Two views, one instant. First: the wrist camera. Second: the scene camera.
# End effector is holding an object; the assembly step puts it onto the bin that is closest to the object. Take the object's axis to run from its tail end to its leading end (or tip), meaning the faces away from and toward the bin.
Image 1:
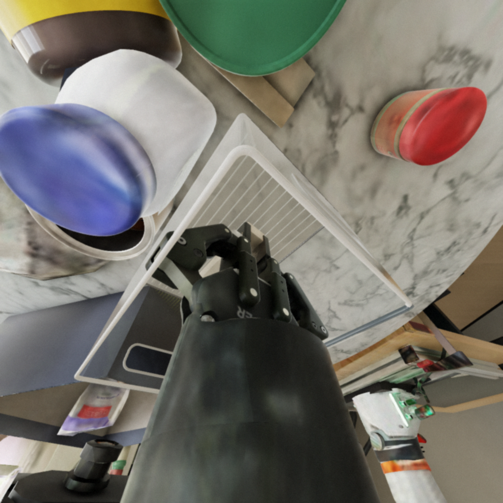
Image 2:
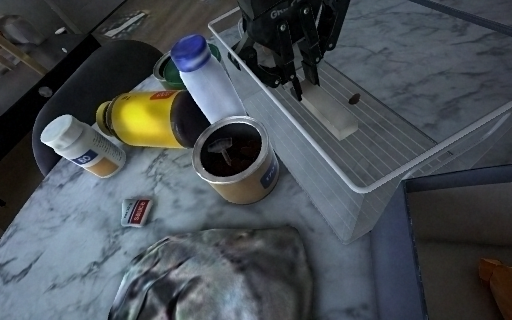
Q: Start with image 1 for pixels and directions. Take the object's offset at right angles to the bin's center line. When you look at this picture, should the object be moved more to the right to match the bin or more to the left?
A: left

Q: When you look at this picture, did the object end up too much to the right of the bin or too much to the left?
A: right

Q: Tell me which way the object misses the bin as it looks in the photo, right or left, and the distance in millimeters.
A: Right, 5.9 millimeters

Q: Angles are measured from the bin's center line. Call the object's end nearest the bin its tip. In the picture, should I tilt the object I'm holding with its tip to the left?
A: Yes

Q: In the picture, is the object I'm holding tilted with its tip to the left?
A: No

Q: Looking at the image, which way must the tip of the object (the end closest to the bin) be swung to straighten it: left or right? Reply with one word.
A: left

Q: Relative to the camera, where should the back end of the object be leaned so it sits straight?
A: Away from the camera

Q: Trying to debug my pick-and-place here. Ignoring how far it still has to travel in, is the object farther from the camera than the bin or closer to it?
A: Closer

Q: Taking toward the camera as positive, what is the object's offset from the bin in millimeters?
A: 7.5 mm
